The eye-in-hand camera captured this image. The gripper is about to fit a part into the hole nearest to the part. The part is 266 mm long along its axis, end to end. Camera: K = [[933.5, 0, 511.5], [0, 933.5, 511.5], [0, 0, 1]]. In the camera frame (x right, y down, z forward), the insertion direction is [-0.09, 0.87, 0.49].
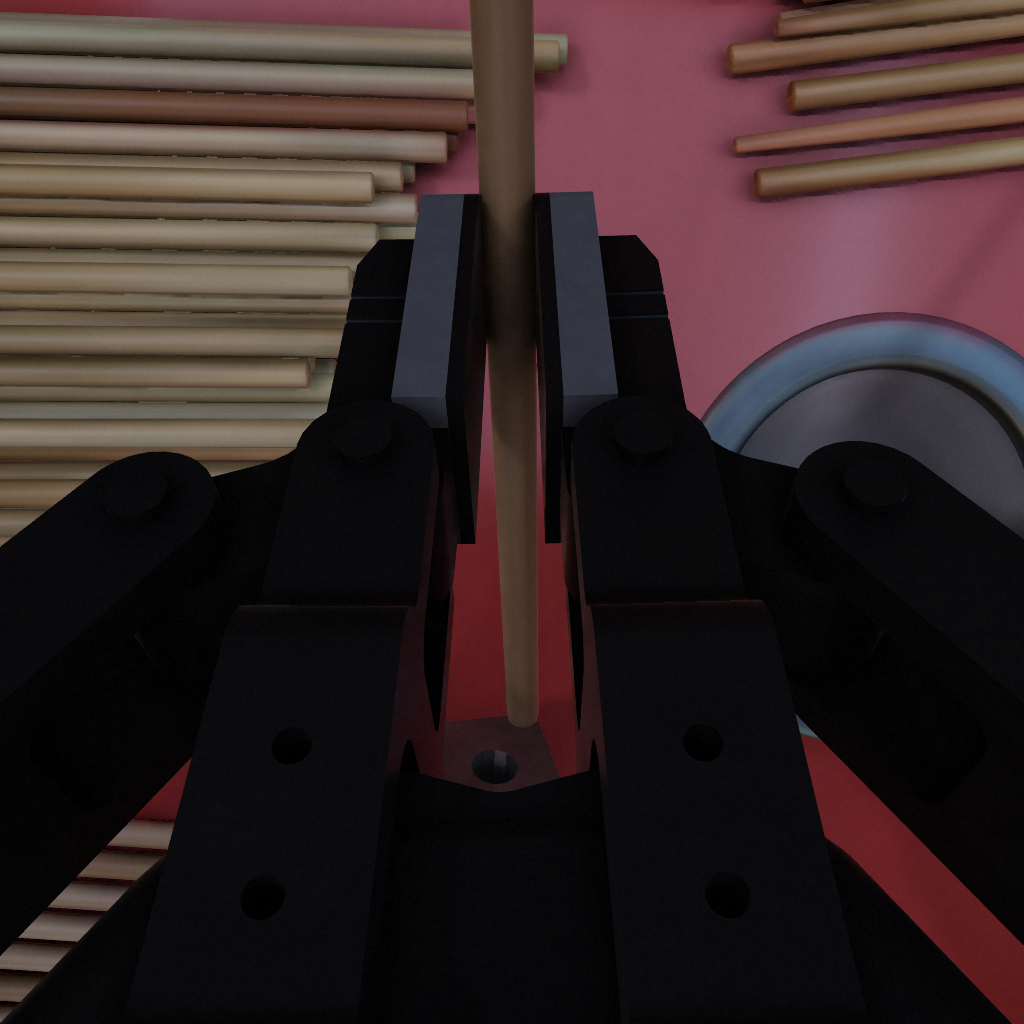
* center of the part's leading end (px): (522, 715)
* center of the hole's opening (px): (494, 766)
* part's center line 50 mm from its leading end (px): (518, 577)
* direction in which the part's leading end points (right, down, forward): [0.02, 0.65, 0.76]
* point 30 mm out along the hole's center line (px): (506, 656)
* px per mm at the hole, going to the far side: 3.4
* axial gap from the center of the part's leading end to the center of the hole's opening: 8.7 mm
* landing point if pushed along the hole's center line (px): (519, 744)
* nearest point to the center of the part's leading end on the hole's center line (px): (497, 736)

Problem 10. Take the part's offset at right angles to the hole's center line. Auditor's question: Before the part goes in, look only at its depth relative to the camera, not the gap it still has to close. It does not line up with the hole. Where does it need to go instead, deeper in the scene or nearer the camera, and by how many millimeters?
Nearer the camera, 7.6 mm

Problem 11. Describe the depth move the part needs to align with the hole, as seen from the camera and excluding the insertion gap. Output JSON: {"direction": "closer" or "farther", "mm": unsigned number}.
{"direction": "closer", "mm": 7.6}

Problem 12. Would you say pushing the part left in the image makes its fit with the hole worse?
No

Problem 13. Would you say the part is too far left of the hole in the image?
No

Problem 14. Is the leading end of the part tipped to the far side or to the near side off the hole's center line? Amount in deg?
far side, 20°

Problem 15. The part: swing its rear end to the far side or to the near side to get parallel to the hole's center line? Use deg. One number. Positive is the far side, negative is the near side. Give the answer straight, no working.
20

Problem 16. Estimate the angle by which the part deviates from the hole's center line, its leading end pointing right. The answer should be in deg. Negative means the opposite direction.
5

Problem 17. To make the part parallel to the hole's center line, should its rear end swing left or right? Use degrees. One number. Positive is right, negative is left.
5
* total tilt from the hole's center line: 21°
